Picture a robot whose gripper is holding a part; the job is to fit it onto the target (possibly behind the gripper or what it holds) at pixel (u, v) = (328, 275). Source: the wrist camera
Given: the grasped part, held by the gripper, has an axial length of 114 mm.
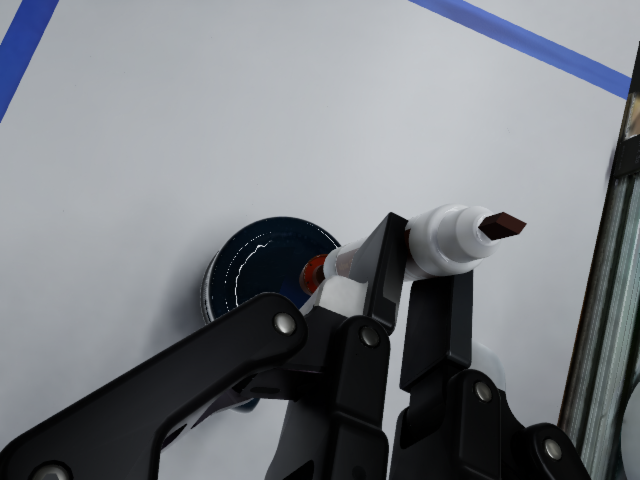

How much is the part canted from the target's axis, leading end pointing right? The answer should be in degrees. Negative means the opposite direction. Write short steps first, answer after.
Leading end at (344, 269)
50 mm back along its center line: (393, 255)
If it were straight, that would be at (384, 254)
The difference has a component of 8.7 px right
At about 3.07 px/mm, that's 8.7 / 3.07 = 2.8 mm
Its rear end leans asin(2.8 / 50) = 3° that way, so its leading end points left
Answer: -3
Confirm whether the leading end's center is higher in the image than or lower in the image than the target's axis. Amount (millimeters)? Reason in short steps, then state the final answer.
Leading end at (344, 269), target at (328, 275)
Gap along the axis ≈ 10.4 mm
Pushed straight on, it lands at (338, 271)
Its miss has a component of 3.9 px up in the image
Scale that way ≈ 2.41 px/mm
Offset = 3.9 / 2.41 = 1.6 mm
Answer: 1.6 mm higher
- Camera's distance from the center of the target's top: 23.2 cm
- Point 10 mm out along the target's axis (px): (333, 273)
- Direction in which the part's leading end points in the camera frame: [-0.26, 0.13, 0.96]
